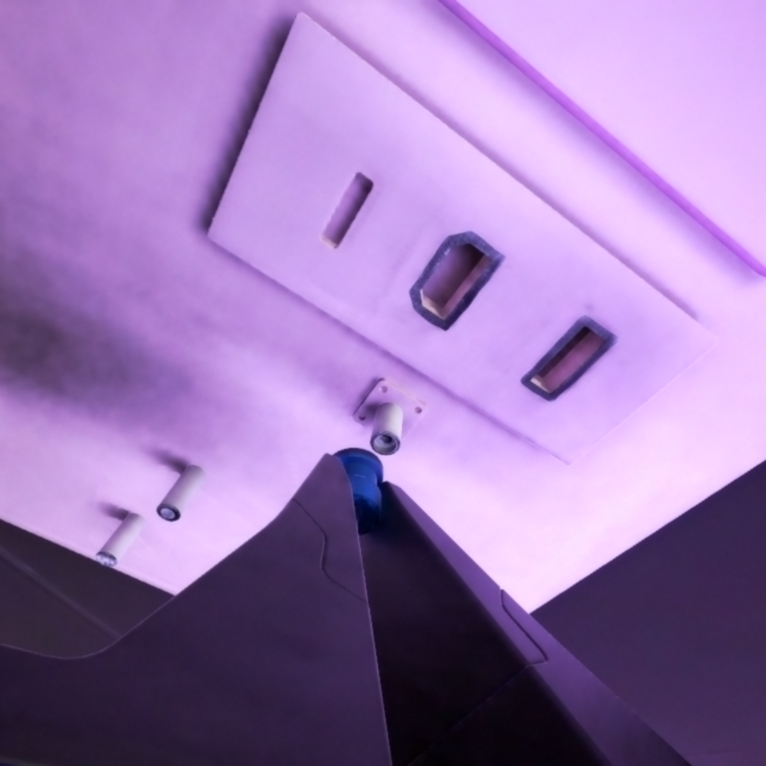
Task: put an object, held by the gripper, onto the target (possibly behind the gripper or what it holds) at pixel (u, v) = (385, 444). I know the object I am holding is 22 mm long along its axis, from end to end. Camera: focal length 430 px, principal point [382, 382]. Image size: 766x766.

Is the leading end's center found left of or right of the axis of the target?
Left

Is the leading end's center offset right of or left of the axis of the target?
Left

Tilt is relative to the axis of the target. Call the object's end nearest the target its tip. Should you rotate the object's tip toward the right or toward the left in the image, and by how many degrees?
Toward the right, 5.5°

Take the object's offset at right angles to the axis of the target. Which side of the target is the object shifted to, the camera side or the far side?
The camera side, 3.8 mm.
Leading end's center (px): [354, 468]
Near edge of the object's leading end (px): [358, 446]
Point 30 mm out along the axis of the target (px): [372, 530]
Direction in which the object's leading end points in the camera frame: [0.00, -0.51, 0.86]
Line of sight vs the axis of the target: 38.3°
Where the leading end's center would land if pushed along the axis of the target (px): [363, 429]
